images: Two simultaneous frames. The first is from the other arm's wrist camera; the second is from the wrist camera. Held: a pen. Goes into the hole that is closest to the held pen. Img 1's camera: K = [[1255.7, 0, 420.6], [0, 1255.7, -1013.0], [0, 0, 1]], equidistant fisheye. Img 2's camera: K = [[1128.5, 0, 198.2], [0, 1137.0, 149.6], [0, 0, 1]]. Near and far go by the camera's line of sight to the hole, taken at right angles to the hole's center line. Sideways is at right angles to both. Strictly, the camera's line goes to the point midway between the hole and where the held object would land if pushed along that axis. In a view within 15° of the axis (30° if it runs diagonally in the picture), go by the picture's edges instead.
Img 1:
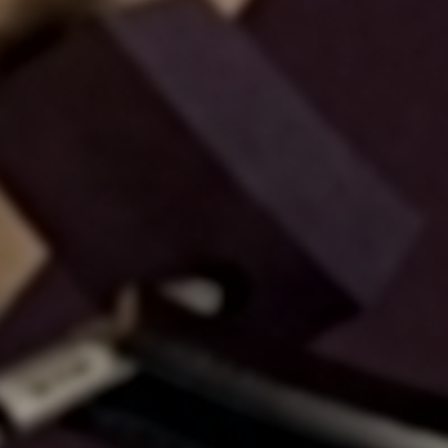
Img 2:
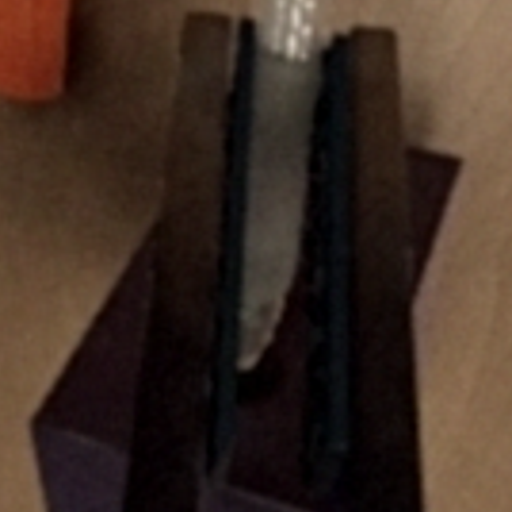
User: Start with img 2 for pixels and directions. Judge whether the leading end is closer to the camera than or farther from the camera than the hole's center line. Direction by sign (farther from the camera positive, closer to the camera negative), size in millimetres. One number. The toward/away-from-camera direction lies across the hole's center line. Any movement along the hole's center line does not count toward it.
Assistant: 0.5
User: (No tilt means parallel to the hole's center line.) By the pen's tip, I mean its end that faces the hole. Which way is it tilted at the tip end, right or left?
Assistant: left
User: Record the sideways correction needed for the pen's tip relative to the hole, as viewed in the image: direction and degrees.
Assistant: Right, 5°
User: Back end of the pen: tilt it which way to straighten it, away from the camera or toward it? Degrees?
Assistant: Toward the camera, 4°
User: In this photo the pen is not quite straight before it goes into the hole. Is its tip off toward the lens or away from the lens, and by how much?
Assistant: Toward the lens, 4°
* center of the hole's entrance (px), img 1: (218, 287)
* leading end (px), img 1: (213, 289)
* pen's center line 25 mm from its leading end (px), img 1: (167, 317)
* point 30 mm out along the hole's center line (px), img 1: (166, 335)
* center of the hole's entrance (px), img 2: (243, 370)
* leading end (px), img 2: (244, 360)
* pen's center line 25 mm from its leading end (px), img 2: (259, 241)
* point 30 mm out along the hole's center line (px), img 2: (244, 235)
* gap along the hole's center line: 1.9 mm
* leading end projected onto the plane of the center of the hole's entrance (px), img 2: (243, 368)
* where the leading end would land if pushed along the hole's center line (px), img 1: (216, 286)
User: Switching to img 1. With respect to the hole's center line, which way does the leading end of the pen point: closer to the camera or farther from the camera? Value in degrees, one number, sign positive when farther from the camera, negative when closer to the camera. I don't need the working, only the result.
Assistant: 4
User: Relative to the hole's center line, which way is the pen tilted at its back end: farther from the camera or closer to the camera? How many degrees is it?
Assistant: 4° closer
